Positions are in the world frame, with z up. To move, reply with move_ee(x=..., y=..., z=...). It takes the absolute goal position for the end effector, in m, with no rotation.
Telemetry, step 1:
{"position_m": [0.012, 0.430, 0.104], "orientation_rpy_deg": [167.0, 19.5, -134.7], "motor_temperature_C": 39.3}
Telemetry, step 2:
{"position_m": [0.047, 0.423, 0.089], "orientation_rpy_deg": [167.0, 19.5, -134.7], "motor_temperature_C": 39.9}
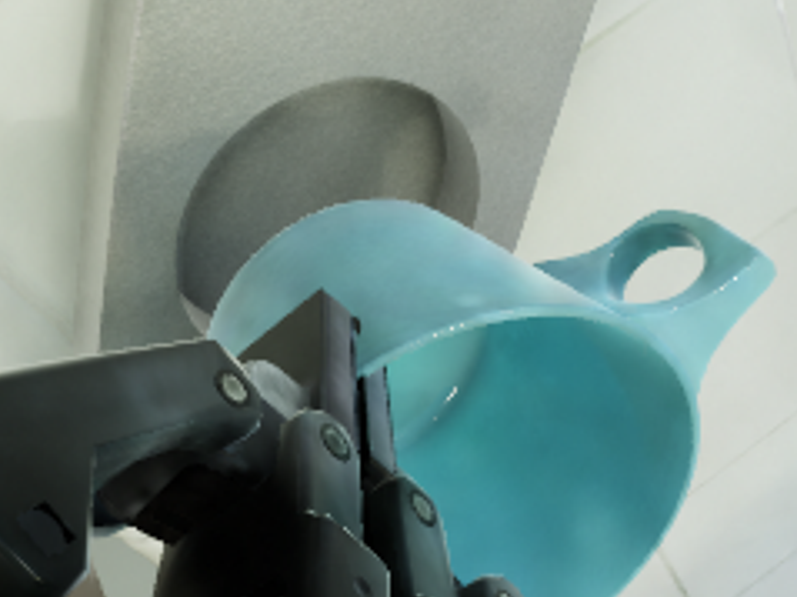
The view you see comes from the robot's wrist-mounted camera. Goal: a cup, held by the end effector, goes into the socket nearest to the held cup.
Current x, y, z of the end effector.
[0.047, 0.423, 0.089]
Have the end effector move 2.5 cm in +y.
move_ee(x=0.047, y=0.448, z=0.089)
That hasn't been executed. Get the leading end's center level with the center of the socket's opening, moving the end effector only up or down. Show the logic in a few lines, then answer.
Now at [0.047, 0.423, 0.089]
Move by [0.000, 0.000, -0.024]
x: 0.047 + 0.000 = 0.047
y: 0.423 + 0.000 = 0.423
z: 0.089 - 0.024 = 0.065
Answer: move_ee(x=0.047, y=0.423, z=0.065)
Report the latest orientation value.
[167.0, 19.5, -134.7]
